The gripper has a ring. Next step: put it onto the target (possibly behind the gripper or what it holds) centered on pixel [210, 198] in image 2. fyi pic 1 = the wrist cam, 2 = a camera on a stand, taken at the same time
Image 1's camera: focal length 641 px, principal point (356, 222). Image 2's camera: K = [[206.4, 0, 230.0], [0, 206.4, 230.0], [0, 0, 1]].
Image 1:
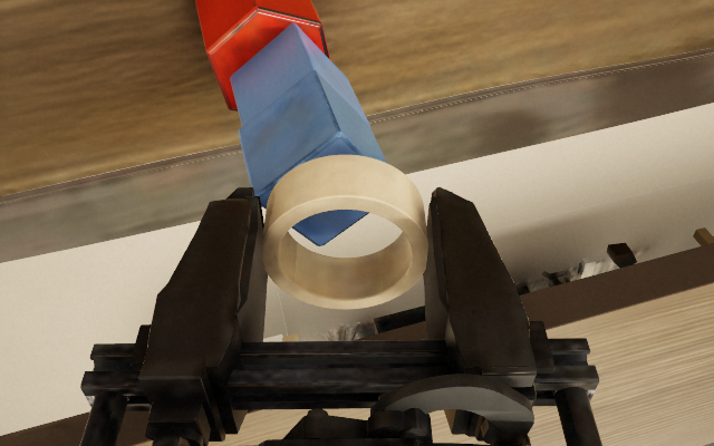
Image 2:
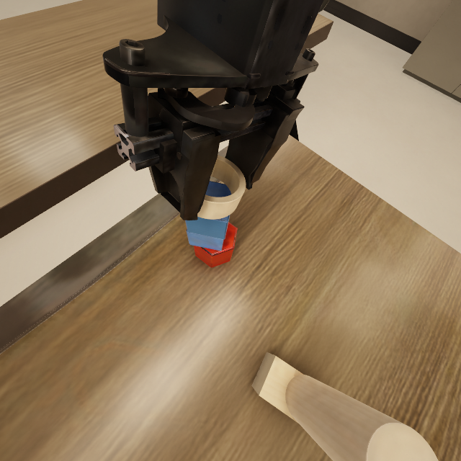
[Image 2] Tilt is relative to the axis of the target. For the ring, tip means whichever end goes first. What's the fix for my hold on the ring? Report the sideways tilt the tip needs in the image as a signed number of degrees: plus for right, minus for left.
12°
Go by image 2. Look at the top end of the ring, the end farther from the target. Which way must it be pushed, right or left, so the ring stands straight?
Left
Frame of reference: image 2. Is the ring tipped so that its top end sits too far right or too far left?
right
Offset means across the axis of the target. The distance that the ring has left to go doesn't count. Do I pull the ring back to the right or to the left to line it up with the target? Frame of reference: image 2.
right
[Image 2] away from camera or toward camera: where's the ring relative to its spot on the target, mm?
toward camera, 1 mm
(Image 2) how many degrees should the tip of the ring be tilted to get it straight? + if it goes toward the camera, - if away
-9°
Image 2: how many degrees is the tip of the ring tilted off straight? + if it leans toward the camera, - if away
+9°
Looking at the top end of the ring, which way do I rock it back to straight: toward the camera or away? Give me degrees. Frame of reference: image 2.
Toward the camera, 9°
